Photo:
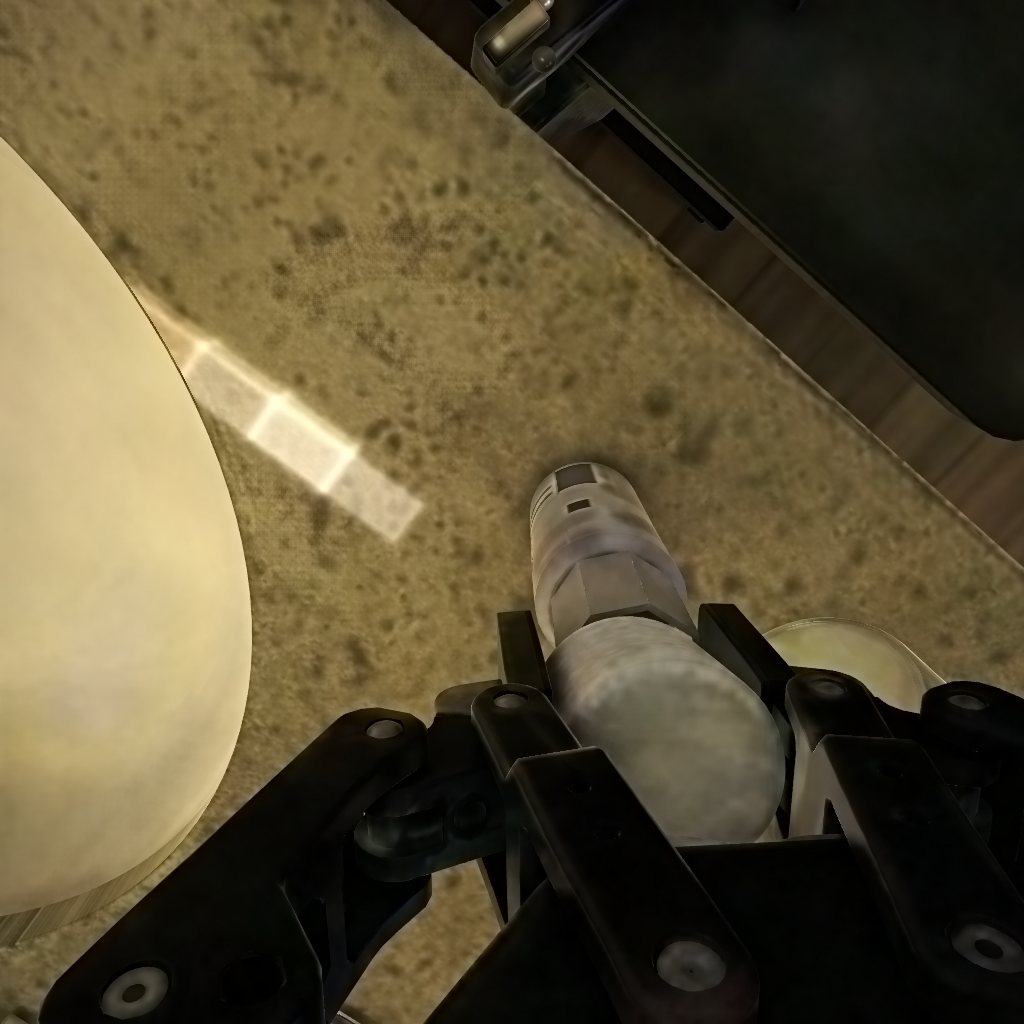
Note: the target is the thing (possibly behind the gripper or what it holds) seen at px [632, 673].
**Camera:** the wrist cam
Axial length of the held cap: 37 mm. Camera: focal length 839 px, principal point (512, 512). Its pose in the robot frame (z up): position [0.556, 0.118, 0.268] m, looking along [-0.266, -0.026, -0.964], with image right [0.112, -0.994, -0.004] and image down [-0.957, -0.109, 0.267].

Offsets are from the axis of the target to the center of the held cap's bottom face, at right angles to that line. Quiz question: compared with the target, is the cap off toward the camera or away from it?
Away from it

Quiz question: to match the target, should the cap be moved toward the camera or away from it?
Toward it
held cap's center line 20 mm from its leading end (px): (647, 737)
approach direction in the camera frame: [0.00, -0.27, 0.96]
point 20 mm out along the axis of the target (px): (648, 726)
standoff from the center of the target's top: 0.60 cm

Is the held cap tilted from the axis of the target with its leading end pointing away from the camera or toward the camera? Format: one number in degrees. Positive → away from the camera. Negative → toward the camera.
11

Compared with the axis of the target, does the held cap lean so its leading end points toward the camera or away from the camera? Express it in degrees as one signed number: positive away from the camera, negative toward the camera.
11
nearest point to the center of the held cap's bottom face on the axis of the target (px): (637, 688)

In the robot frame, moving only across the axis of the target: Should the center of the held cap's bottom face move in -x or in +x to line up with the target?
+x

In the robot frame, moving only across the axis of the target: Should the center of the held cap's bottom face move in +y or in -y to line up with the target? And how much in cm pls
-y, 0.19 cm

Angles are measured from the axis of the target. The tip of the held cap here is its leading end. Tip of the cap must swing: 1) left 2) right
2

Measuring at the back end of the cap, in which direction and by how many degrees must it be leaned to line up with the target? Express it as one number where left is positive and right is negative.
+7°

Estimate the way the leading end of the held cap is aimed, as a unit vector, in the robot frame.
[-0.22, 0.03, -0.97]

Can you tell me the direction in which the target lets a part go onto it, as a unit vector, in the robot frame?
[0.00, 0.00, -1.00]
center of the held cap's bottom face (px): (624, 703)
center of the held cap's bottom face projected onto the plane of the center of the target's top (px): (620, 688)

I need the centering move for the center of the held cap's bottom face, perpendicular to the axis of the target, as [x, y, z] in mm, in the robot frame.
[3.4, -1.9, 0.0]

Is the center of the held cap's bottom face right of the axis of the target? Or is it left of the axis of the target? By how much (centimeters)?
left, 0.30 cm

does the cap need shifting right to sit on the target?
yes
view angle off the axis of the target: 27°
